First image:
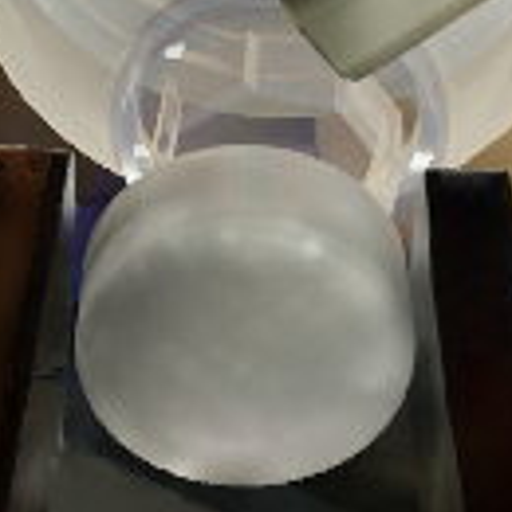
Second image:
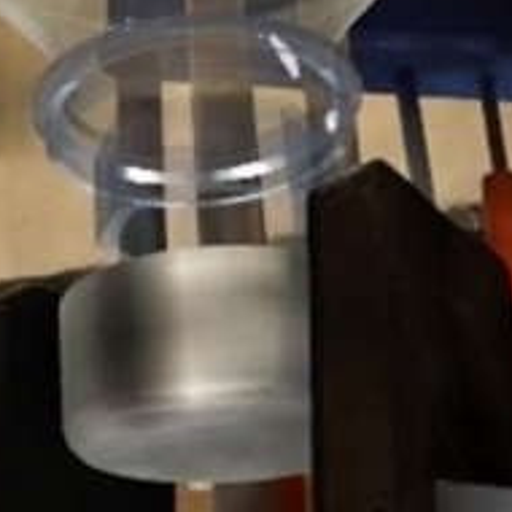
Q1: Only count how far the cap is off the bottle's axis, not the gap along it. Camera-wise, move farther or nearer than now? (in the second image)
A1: Farther
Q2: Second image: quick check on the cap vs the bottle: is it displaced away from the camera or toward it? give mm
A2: toward the camera, 4.0 mm
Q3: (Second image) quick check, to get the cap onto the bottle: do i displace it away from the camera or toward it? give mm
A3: away from the camera, 4.0 mm
